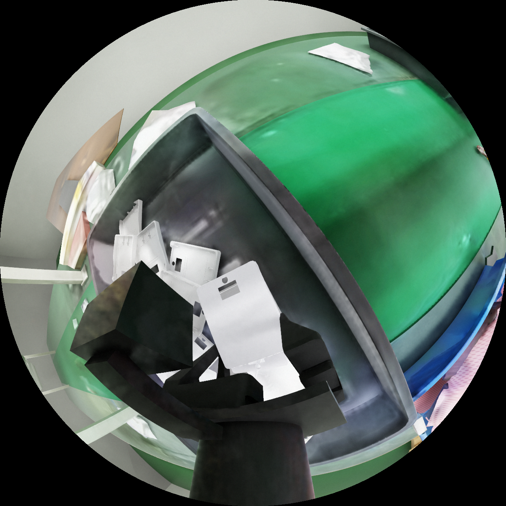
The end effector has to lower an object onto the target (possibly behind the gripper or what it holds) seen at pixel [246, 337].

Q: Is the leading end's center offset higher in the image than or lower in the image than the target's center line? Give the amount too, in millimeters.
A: higher, 27 mm
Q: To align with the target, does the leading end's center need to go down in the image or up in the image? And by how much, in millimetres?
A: down, 27 mm
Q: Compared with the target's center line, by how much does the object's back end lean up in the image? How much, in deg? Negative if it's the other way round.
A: +11.9
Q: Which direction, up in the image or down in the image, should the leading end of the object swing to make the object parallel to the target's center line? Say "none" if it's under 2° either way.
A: up
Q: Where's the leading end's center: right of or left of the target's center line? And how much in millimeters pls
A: right, 1 mm
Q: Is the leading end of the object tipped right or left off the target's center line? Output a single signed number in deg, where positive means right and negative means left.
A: -0.4
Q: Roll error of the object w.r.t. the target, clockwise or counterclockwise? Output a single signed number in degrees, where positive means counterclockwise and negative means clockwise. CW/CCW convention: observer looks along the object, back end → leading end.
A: +7.1
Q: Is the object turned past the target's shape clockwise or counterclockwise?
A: counterclockwise
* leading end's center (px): [242, 316]
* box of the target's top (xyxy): [206, 289, 289, 374]
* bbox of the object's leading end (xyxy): [200, 261, 294, 366]
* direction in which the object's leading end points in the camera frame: [0.26, 0.28, 0.92]
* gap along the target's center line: 13 mm
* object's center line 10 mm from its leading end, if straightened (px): [239, 319]
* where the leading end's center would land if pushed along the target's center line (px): [247, 313]
